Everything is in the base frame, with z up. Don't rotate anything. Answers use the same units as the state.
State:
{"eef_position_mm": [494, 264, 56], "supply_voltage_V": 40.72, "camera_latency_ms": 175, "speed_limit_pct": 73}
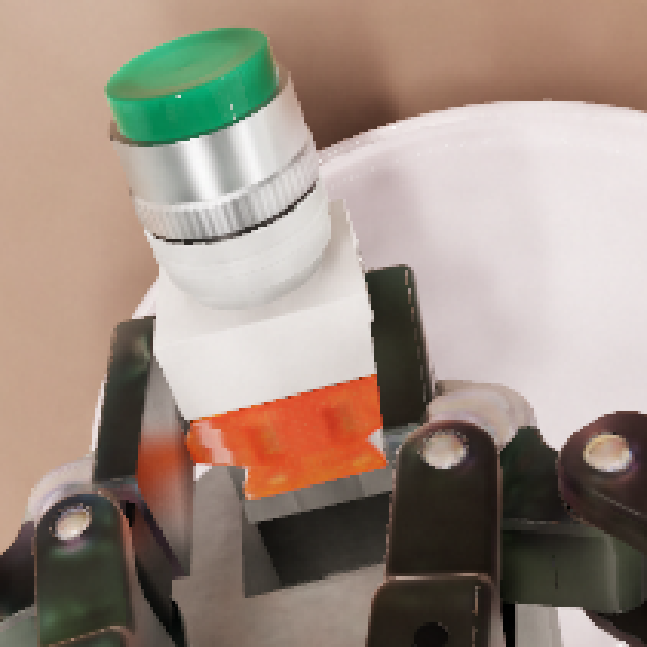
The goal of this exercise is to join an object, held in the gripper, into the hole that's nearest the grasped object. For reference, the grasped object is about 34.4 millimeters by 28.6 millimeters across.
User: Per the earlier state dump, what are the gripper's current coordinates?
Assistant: [494, 264, 56]
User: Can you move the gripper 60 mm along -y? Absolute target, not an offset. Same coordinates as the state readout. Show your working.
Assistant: Now at [494, 264, 56]
Move by [0, -60, 0]
x: 494 + 0 = 494
y: 264 - 60 = 204
z: 56 + 0 = 56
Answer: [494, 204, 56]
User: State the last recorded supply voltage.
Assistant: 40.72 V
